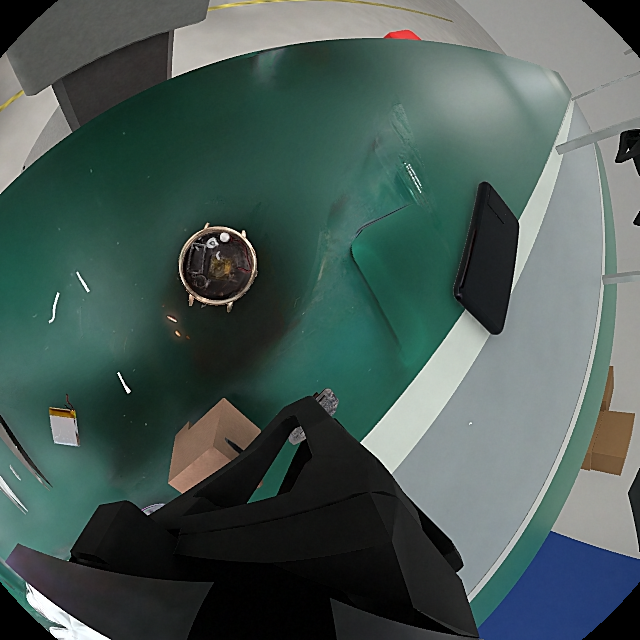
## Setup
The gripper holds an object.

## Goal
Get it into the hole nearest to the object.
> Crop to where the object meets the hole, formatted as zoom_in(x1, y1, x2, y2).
zoom_in(200, 340, 390, 530)
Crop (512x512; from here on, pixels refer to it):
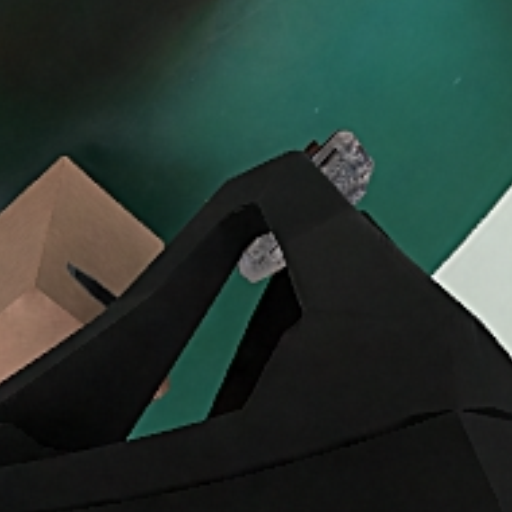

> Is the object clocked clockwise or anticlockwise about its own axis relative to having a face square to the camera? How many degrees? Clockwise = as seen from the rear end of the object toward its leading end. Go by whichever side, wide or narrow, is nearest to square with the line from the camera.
anticlockwise, 30°

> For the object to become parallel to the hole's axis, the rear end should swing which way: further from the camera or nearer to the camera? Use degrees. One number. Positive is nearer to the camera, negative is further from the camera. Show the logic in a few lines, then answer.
If it were straight, the object would be seen about 72° from end-on
It's seen about 82° from end-on
Its rear end leans 82 - 72 = 10° further from the camera, so its leading end points nearer to the camera
=> 10

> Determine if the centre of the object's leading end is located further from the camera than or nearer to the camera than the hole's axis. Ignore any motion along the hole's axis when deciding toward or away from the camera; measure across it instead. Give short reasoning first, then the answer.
Leading end at [242, 275], hole at [110, 301]
Gap along the axis ≈ 15.8 mm
Pushed straight in, it lands at [171, 331]
Its miss has a component of 26.4 px further from the camera
Scale that way ≈ 2.72 px/mm
Offset = 26.4 / 2.72 = 9.7 mm
=> further

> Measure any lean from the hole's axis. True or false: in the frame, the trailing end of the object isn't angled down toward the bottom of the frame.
True

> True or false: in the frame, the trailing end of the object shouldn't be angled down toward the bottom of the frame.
False

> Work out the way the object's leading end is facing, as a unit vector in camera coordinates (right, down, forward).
[-0.67, 0.70, -0.25]

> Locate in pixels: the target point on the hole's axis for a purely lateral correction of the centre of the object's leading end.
[184, 240]
